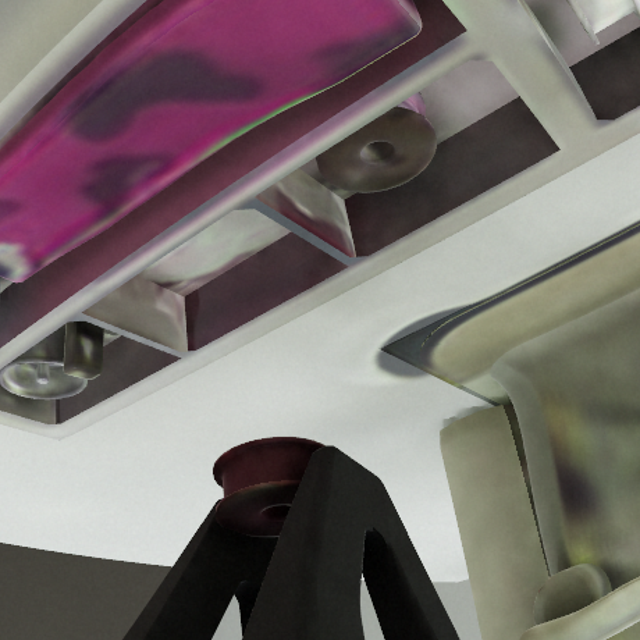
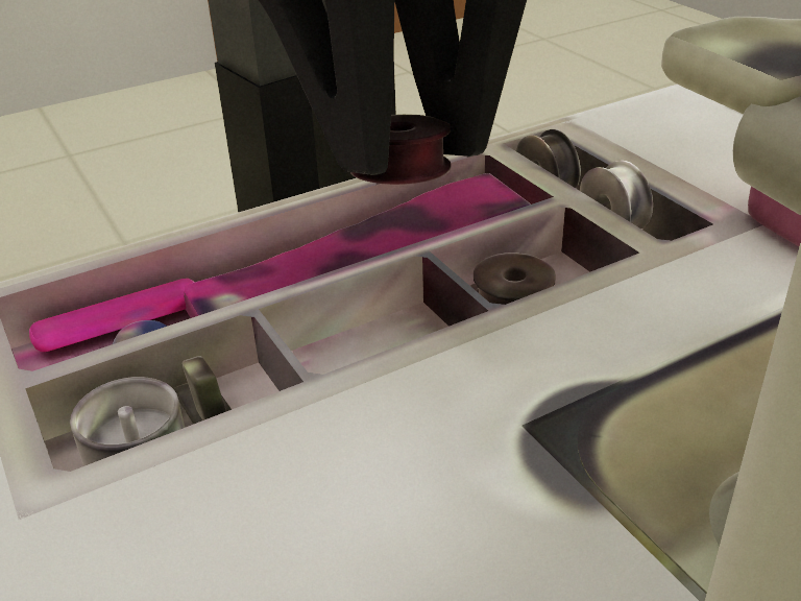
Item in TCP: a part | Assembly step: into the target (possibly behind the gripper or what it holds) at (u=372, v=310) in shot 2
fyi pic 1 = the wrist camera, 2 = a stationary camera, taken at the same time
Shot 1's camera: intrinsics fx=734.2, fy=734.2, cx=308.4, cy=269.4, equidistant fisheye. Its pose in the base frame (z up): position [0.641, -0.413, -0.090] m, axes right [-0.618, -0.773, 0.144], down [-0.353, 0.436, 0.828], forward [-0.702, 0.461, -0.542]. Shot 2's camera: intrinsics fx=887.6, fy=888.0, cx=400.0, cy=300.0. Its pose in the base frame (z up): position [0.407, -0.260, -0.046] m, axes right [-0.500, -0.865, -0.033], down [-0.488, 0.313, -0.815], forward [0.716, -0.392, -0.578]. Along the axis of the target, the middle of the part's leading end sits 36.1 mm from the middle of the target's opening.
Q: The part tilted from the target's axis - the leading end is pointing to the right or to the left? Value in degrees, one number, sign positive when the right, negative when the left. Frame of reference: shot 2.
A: -1
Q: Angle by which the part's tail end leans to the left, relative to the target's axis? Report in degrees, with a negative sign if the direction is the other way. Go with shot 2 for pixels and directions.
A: -1
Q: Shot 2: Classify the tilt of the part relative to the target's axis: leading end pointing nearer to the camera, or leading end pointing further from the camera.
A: nearer
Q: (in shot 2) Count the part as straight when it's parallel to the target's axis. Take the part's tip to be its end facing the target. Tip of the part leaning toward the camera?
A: Yes
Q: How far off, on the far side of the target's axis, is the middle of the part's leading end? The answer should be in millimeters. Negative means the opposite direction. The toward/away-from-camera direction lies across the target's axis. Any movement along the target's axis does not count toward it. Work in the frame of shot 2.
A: -1.4
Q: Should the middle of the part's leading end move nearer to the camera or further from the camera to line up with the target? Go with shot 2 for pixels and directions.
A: further
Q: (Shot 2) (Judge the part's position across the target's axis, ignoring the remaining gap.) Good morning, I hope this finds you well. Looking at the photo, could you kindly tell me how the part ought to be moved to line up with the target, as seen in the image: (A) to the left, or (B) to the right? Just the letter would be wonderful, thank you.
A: A
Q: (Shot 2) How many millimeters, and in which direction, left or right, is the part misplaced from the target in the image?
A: 7.4 mm, right
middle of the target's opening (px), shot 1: [211, 290]
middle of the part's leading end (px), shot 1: [274, 467]
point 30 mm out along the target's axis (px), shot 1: [225, 439]
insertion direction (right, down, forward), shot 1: [-0.14, -0.83, 0.54]
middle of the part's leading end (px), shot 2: [400, 168]
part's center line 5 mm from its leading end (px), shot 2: [399, 144]
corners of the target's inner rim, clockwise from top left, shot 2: [257, 309], [422, 252], [489, 311], [312, 379]
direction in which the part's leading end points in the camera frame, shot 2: [0.03, 0.90, 0.43]
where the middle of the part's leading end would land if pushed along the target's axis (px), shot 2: [405, 311]
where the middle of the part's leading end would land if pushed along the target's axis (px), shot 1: [251, 285]
